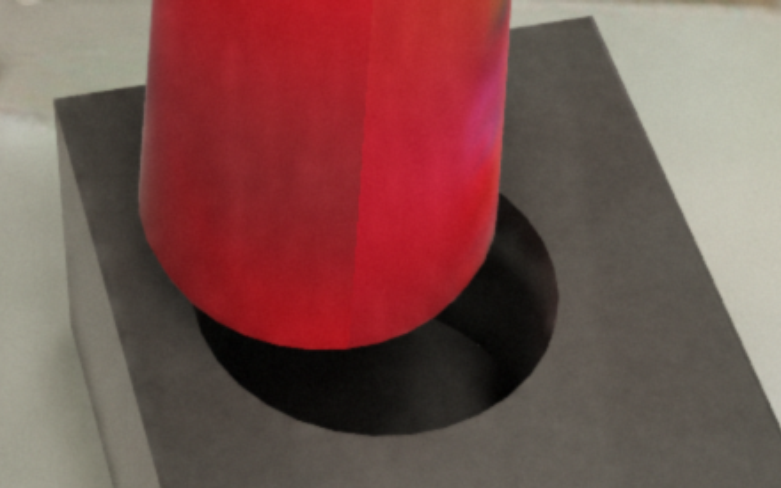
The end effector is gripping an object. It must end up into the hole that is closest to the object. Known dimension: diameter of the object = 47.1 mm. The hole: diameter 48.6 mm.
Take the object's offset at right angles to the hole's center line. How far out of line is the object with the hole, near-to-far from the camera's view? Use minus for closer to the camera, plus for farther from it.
+8.2 mm

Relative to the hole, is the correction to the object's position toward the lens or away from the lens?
Toward the lens

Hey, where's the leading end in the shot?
(318, 219)

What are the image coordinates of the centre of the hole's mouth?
(376, 286)

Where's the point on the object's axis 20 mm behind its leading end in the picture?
(325, 116)

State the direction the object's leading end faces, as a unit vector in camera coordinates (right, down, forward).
[-0.12, 0.61, 0.78]

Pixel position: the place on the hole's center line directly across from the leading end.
(378, 271)

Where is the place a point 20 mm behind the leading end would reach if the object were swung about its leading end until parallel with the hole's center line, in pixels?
(323, 117)

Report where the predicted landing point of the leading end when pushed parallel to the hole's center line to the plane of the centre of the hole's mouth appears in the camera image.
(317, 234)
